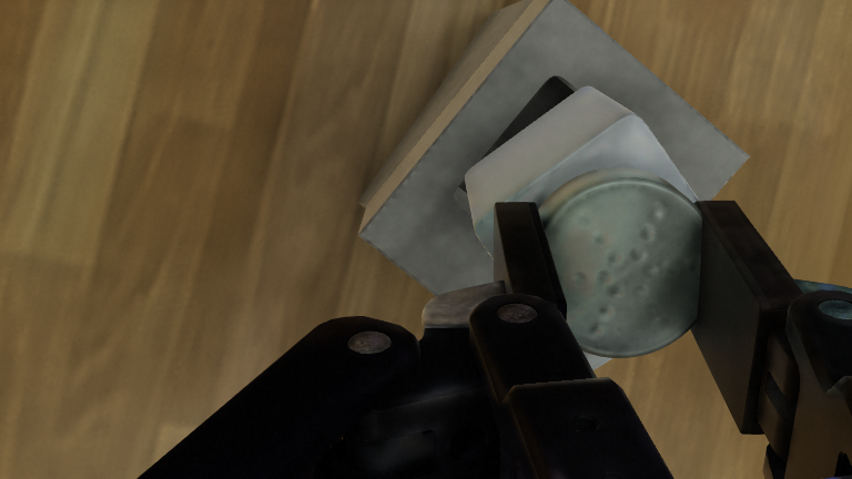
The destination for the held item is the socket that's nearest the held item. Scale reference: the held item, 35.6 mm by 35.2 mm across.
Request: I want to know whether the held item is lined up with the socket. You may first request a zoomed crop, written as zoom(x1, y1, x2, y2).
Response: zoom(330, 0, 780, 450)
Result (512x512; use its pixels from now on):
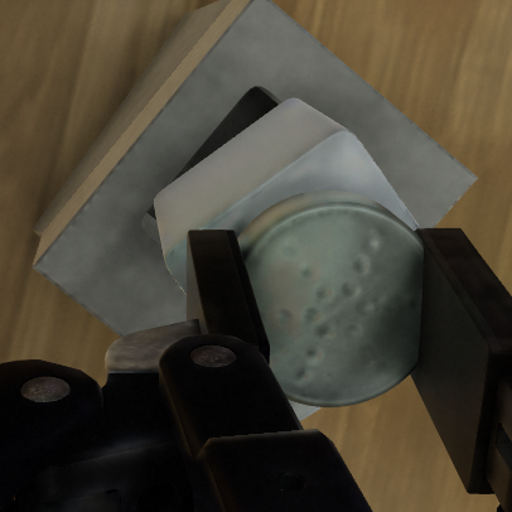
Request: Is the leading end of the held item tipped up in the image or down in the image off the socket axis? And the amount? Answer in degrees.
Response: 1° up
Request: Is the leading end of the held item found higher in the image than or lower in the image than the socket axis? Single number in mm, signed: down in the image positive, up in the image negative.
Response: -0.3
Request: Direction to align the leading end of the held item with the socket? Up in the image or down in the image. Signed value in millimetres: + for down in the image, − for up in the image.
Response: +0.3
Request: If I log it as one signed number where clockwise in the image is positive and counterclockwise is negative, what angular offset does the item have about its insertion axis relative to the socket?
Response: 14°
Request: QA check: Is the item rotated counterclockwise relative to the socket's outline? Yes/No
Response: No
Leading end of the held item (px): (272, 217)
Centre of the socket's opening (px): (266, 212)
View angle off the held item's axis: 14°
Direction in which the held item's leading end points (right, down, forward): [0.00, -0.24, 0.97]
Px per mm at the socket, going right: 4.9
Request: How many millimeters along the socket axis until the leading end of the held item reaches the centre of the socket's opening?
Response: Unclear from nearly end-on: probably 0 to 13 mm. A side view would help.
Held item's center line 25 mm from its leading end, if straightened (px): (291, 242)
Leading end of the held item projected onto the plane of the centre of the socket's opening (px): (267, 211)
